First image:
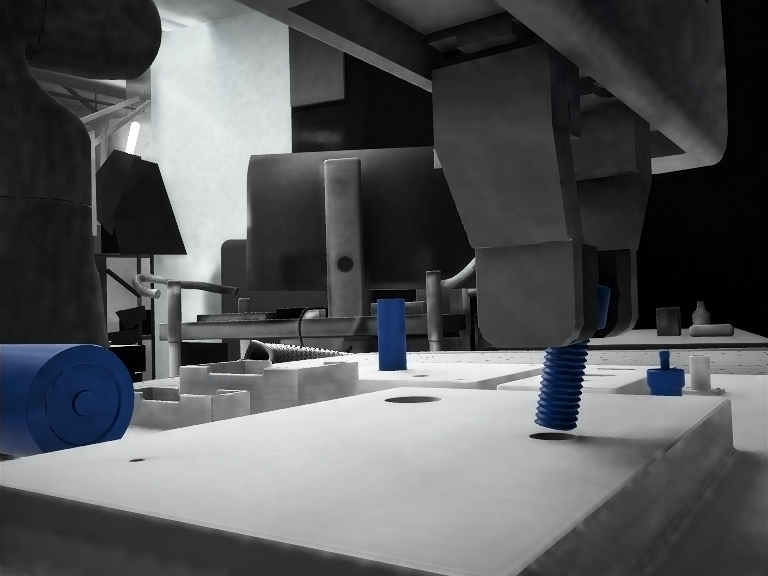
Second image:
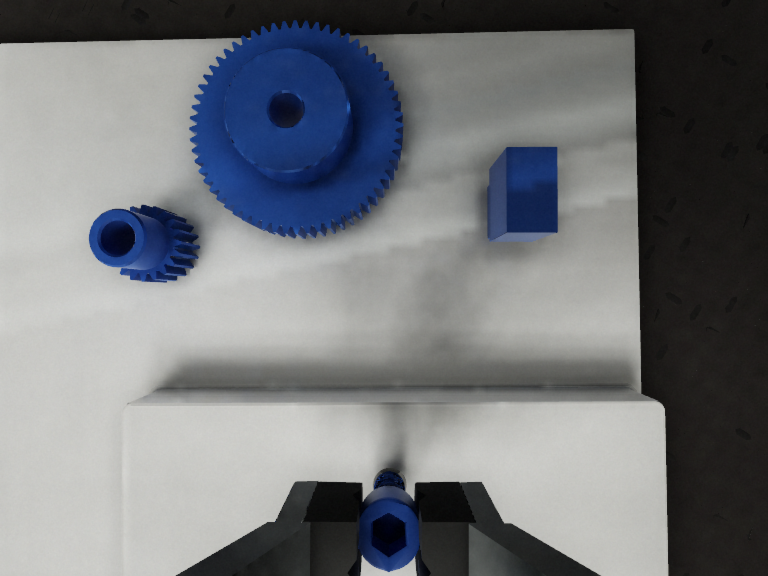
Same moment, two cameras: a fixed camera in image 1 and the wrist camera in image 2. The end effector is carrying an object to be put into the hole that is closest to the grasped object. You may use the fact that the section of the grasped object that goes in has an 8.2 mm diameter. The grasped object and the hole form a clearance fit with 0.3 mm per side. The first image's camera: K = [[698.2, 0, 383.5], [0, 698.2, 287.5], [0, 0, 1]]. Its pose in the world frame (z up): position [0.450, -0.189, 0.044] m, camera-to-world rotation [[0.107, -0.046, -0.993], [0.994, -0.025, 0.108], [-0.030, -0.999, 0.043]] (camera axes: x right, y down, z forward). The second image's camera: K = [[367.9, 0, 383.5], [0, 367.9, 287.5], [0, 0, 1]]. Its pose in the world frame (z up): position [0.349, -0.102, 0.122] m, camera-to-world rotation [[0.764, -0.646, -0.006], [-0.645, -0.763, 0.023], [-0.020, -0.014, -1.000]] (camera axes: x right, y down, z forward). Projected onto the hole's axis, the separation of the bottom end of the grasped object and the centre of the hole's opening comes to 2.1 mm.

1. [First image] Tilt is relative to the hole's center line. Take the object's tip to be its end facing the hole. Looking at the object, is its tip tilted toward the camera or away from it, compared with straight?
away
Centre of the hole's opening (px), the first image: (553, 435)
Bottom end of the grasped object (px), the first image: (555, 425)
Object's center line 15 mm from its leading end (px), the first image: (566, 350)
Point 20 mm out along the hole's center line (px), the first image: (549, 334)
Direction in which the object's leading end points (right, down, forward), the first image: [-0.13, 0.99, 0.07]
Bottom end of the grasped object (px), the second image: (389, 487)
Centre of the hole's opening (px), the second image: (389, 484)
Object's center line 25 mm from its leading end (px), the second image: (388, 526)
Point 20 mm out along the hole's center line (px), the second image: (389, 532)
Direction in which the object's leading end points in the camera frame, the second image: [0.02, 0.21, 0.98]
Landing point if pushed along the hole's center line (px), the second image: (389, 483)
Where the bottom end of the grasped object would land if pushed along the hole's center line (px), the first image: (555, 435)
